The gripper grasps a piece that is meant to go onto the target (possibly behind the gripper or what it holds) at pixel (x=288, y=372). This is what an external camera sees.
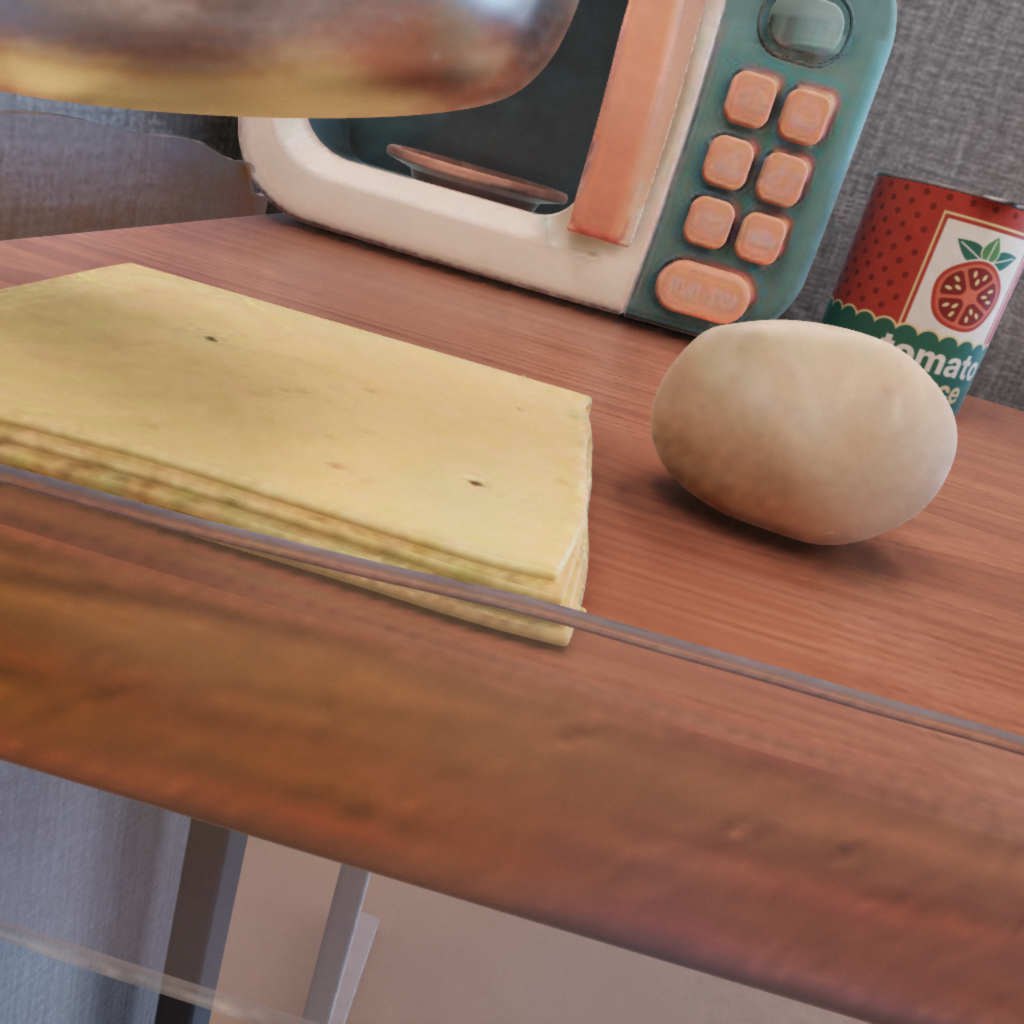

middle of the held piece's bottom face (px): (235, 73)
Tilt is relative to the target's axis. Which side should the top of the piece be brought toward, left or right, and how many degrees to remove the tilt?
Right, 12°
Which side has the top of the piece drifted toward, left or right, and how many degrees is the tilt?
Left, 12°
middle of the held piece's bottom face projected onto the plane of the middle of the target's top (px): (194, 347)
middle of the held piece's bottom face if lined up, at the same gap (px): (338, 103)
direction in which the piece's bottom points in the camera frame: [-0.08, 0.85, 0.52]
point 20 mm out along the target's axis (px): (310, 255)
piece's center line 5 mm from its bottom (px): (232, 37)
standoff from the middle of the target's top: 43.7 mm
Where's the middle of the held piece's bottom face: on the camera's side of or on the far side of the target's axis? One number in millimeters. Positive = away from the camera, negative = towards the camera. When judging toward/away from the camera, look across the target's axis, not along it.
+3.5
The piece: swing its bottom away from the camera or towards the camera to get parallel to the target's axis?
towards
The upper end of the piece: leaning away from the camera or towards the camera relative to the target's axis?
towards
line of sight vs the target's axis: 74°
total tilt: 14°
